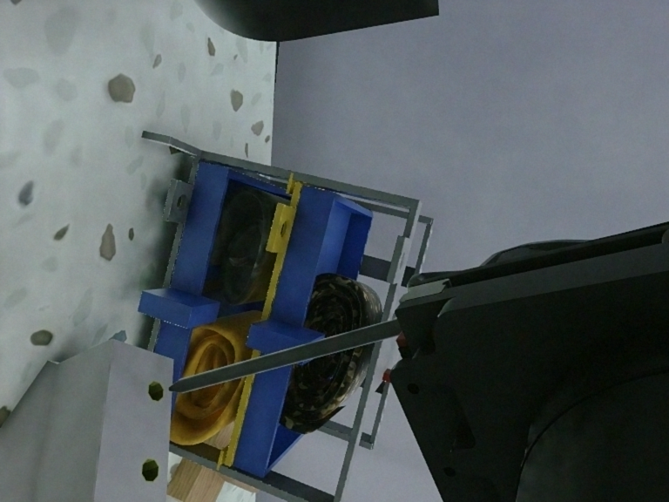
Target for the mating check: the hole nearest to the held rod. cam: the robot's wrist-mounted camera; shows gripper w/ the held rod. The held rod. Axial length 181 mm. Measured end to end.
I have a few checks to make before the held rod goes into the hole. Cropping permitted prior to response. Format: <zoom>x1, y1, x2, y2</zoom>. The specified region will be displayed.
<zoom>110, 350, 210, 450</zoom>
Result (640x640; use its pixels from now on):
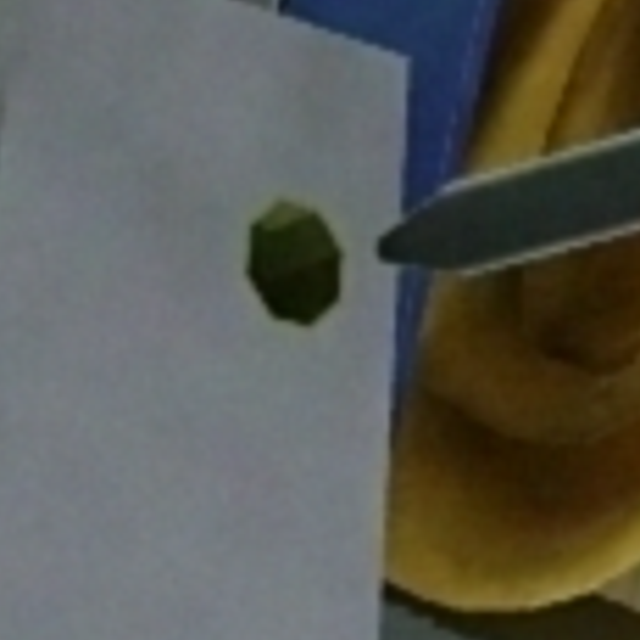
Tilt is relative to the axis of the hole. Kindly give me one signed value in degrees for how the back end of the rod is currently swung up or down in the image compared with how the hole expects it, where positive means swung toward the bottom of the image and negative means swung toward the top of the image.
+4°
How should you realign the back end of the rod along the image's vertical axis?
Tilt it up
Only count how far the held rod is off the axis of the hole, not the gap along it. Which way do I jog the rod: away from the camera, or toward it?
away
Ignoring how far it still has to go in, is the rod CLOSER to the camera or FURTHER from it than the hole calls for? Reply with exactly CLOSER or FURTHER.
CLOSER
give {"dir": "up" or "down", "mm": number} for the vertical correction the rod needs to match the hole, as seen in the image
{"dir": "up", "mm": 1.4}
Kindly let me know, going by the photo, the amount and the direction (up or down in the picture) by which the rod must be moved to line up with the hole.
Up, 1.4 mm
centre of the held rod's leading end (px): (383, 250)
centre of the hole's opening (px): (295, 263)
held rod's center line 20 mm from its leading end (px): (594, 192)
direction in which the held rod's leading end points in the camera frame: [-0.87, 0.31, 0.38]
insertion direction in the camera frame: [-0.85, 0.38, 0.37]
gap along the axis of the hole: 12.0 mm
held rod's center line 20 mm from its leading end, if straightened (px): (589, 170)
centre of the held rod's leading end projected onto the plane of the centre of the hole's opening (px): (266, 295)
